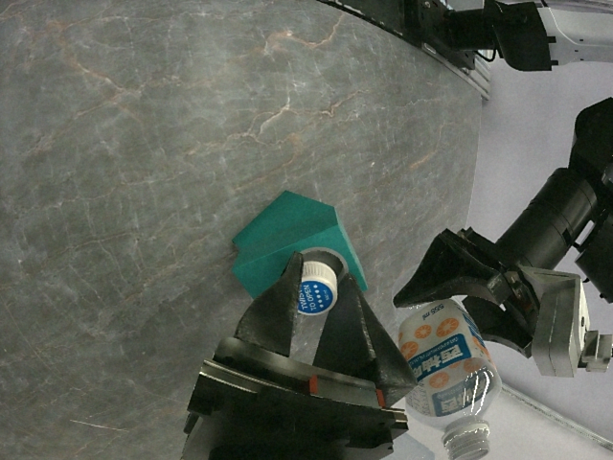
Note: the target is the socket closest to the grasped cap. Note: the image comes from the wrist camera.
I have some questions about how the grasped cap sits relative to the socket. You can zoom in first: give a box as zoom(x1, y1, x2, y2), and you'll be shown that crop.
zoom(230, 220, 350, 340)
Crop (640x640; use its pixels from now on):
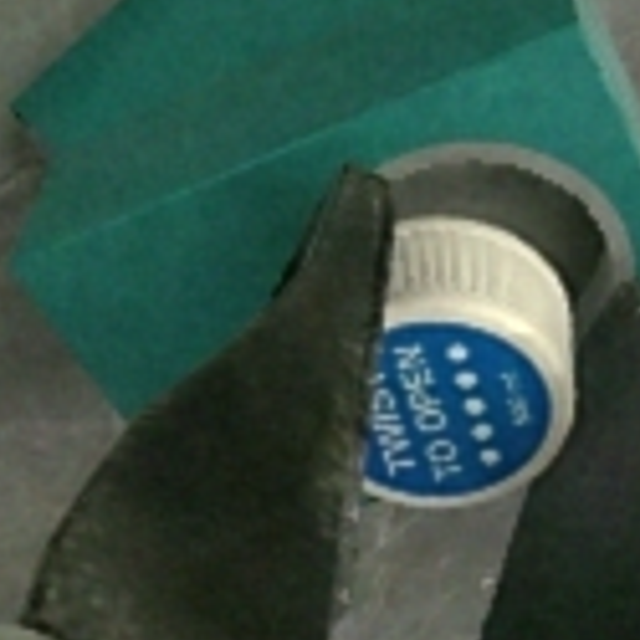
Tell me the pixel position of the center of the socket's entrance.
x=472, y=282
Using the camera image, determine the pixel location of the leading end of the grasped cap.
x=437, y=327
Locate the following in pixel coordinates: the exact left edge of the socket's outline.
x=330, y=285
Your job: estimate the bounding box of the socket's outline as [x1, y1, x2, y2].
[330, 161, 612, 391]
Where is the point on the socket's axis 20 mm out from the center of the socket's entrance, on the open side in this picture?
x=476, y=390
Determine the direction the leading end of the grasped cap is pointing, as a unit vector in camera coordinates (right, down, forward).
[0.03, -0.43, 0.90]
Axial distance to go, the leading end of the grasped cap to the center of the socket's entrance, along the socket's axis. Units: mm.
5.7 mm
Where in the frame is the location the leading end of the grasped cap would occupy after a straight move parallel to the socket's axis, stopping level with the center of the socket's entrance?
x=437, y=298
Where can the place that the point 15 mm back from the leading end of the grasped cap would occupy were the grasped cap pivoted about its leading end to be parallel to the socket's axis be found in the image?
x=437, y=411
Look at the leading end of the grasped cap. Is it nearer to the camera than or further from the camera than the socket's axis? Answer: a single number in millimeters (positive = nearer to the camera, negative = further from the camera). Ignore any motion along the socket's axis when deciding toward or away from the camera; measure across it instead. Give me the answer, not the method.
-2.2
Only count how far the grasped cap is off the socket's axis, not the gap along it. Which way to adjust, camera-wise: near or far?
Near.
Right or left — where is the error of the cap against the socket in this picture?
Left
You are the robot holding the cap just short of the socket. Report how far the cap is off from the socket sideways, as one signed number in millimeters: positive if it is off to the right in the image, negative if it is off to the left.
-4.1 mm
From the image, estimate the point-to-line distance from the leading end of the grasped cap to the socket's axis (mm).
4.7 mm
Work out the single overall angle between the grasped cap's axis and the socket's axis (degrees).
1.0 deg
